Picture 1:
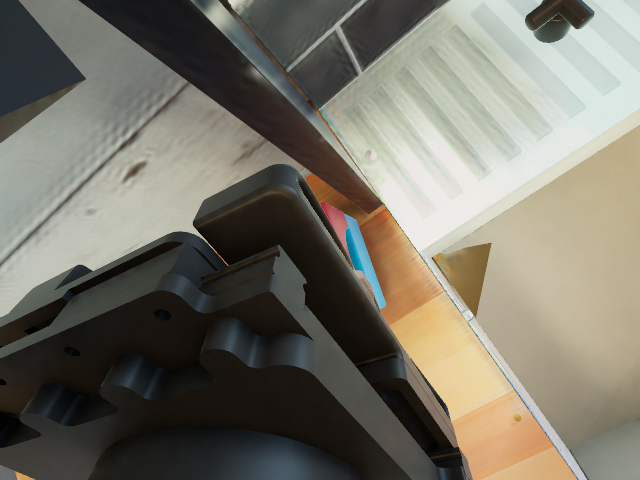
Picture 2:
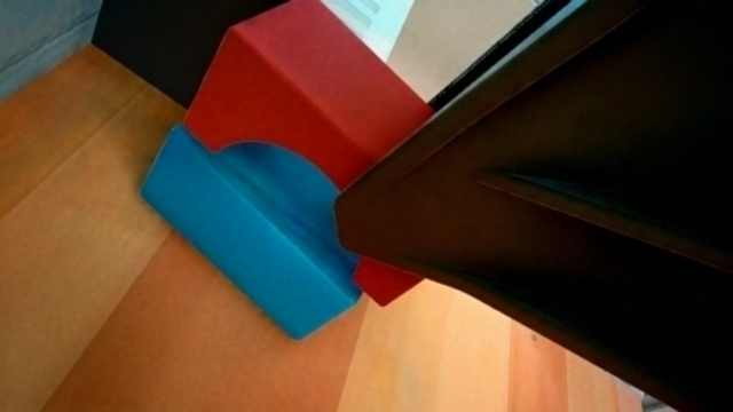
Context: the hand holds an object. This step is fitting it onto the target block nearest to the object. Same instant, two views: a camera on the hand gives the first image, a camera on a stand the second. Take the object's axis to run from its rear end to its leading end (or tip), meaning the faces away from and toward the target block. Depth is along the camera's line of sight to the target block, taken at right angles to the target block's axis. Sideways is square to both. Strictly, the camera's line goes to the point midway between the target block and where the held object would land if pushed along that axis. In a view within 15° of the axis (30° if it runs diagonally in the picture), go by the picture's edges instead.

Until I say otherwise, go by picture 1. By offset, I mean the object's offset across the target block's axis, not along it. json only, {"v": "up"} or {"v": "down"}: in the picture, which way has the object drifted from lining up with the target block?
{"v": "down"}

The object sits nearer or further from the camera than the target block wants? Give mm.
Nearer, 2 mm.

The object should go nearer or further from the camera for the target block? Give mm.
Further, 2 mm.

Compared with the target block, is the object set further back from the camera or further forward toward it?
Further forward
